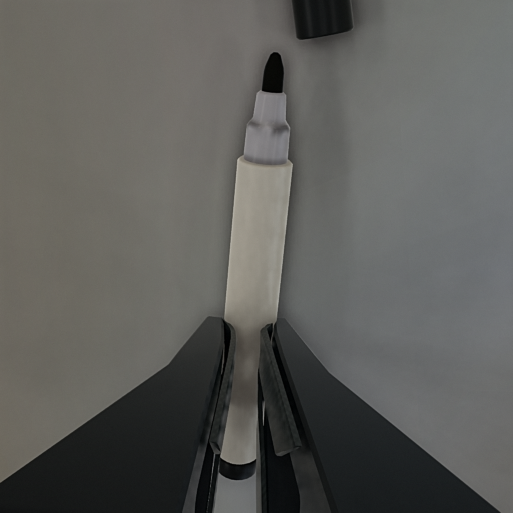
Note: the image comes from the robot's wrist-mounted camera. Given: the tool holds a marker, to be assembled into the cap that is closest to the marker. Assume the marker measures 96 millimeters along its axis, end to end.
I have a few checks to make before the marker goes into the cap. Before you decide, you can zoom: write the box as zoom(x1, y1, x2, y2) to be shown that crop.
zoom(170, 0, 400, 230)
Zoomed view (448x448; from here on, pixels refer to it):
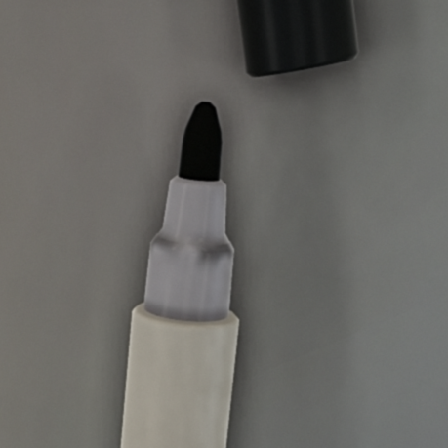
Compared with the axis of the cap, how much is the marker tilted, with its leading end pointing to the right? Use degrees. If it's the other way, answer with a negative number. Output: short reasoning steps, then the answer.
Leading end at [206, 101]
30 mm back along its center line: [177, 405]
If it were straight, that would be at [253, 404]
The difference has a component of 75.3 px to the left
At about 9.68 px/mm, that's 75.3 / 9.68 = 7.8 mm
Its back end leans asin(7.8 / 30) = 15° that way, so its leading end points to the right
Answer: 15
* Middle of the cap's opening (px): [302, 67]
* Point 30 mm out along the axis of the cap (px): [341, 370]
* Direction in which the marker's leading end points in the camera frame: [0.09, -0.92, -0.38]
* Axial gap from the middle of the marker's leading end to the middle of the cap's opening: 1.3 mm
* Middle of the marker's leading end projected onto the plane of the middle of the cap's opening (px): [203, 86]
